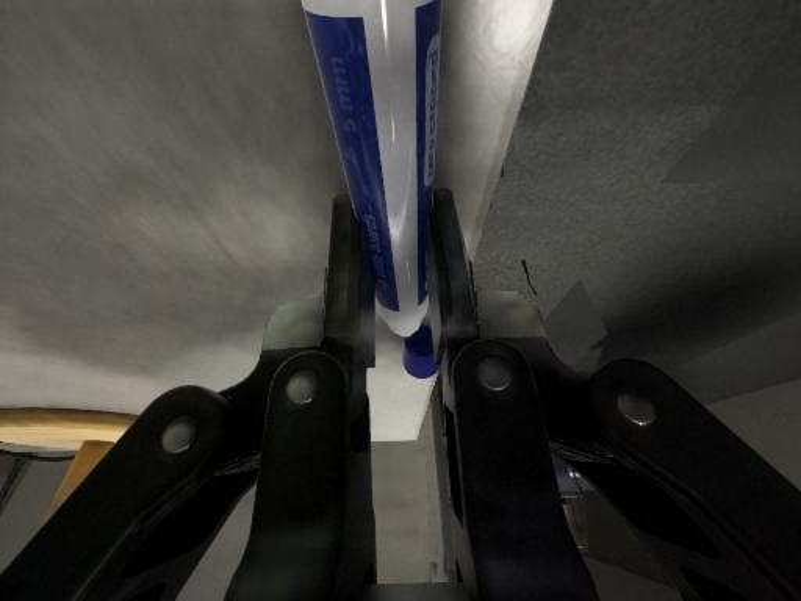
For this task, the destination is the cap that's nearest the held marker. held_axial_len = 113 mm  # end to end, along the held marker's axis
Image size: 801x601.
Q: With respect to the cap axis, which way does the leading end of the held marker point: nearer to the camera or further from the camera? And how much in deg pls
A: 1 deg further
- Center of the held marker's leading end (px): (406, 336)
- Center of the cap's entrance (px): (422, 340)
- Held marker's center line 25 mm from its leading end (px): (403, 304)
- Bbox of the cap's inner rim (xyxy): [406, 326, 438, 354]
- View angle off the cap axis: 25 deg
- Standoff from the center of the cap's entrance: 4.6 mm
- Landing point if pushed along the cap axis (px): (406, 341)
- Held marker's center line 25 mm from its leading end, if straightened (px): (404, 304)
